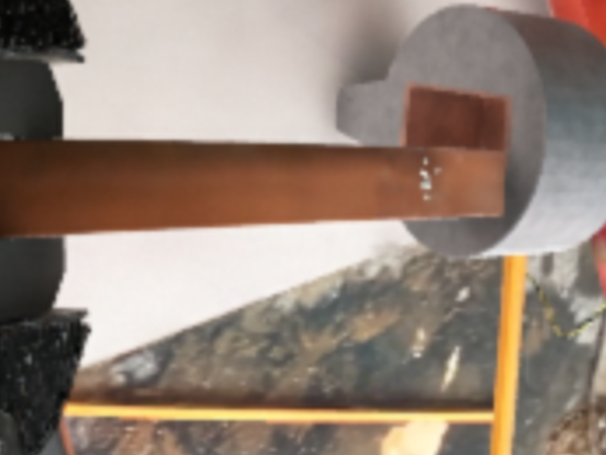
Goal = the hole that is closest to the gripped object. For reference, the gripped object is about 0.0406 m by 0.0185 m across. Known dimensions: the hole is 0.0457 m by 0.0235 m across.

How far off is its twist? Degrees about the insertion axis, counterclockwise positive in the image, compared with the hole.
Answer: +8
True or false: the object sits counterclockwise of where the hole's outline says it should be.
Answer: True.
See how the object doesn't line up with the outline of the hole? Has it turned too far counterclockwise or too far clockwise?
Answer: counterclockwise
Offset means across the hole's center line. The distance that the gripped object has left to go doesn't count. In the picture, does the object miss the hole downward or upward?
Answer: It misses downward in the picture.
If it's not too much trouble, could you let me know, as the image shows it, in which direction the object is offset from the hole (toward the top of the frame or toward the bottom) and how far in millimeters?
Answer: Toward the bottom of the frame, 15.2 mm
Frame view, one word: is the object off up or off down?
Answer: down
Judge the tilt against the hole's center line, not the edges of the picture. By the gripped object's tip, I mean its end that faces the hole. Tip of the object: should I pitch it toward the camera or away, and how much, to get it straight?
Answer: Toward, 9°
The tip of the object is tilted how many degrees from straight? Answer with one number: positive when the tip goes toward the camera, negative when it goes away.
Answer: -9°
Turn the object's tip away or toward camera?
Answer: toward
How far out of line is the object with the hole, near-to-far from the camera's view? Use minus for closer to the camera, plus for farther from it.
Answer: -6.7 mm
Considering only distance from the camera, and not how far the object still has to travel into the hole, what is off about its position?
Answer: It is too close to the camera
